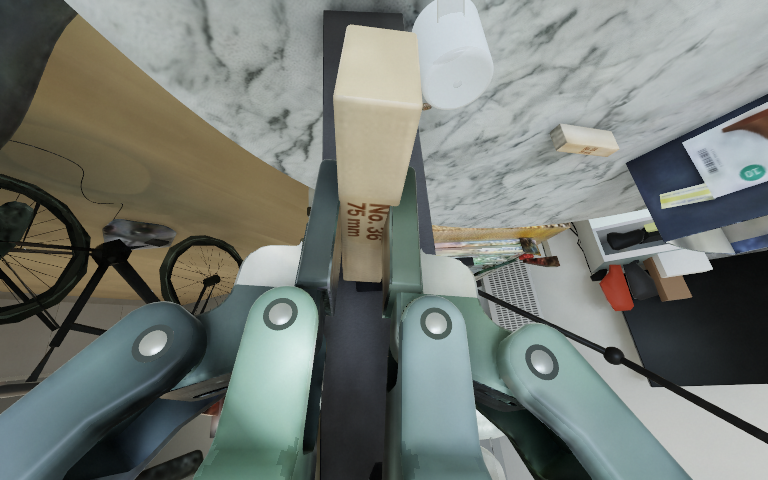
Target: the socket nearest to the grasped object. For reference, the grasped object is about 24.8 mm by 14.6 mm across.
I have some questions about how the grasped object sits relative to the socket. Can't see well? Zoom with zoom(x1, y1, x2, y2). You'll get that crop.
zoom(210, 70, 520, 380)
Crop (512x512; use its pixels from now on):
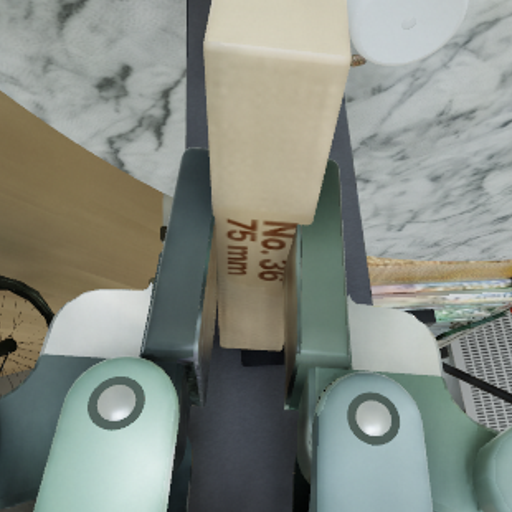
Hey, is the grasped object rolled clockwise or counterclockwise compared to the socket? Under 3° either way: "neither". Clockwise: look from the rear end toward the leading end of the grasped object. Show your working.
Across its leading end, its midline runs from [224, 301] to [283, 305]
Matched to the socket, that would run from [224, 304] to [283, 302]
So it's rolled about 6° clockwise
So: clockwise
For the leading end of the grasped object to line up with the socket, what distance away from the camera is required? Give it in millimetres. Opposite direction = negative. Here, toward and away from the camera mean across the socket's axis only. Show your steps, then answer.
Leading end at [254, 303], socket at [274, 310]
Gap along the axis ≈ 6.1 mm
Pushed straight in, it lands at [253, 310]
Its miss has a component of 2.4 px toward the camera
Scale that way ≈ 3.71 px/mm
Offset = 2.4 / 3.71 = 0.6 mm
So: 0.6
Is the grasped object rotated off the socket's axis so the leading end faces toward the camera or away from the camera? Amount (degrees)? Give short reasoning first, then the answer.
If it were straight, the grasped object would be seen about 18° from end-on
It's seen about 28° from end-on
Its rear end leans 28 - 18 = 10° away from the camera, so its leading end points toward the camera
So: toward, 10°
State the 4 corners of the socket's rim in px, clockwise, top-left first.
[237, 261], [304, 258], [313, 363], [241, 367]
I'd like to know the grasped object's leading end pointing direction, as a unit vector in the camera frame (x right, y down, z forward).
[-0.10, 0.51, 0.85]
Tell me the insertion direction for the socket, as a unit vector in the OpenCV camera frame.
[-0.08, 0.35, 0.93]
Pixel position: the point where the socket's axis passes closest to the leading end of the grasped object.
[275, 303]
